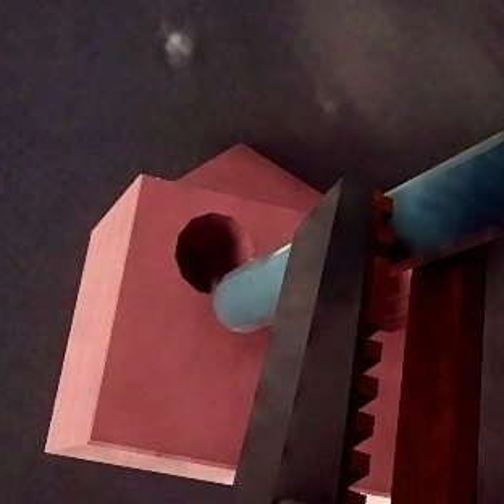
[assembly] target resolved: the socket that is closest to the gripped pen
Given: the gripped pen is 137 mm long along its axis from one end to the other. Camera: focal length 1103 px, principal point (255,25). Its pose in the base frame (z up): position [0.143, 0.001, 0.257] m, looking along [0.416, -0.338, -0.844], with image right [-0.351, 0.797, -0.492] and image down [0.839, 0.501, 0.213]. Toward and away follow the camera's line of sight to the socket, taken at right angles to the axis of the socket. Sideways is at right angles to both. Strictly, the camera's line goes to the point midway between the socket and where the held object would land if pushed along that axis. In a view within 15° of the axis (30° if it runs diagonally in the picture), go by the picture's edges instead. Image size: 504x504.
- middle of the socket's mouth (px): (215,253)
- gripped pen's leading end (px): (240,302)
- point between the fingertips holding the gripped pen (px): (403,233)
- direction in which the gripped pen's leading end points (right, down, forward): [-0.31, 0.35, 0.88]
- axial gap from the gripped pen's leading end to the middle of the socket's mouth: 6.8 mm
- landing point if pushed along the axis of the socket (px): (229,307)

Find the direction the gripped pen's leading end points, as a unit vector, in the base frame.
[0.77, -0.37, -0.52]

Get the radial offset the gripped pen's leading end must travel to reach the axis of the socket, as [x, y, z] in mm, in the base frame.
[-5.7, -7.9, -3.1]

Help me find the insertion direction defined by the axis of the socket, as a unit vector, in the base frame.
[0.78, -0.35, -0.52]

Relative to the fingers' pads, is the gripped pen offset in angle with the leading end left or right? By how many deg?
left, 1 degree

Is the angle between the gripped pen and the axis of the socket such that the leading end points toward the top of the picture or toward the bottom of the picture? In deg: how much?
up, 1 degree

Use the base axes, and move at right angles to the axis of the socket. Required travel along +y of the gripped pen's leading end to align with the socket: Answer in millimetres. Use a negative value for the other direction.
-7.9
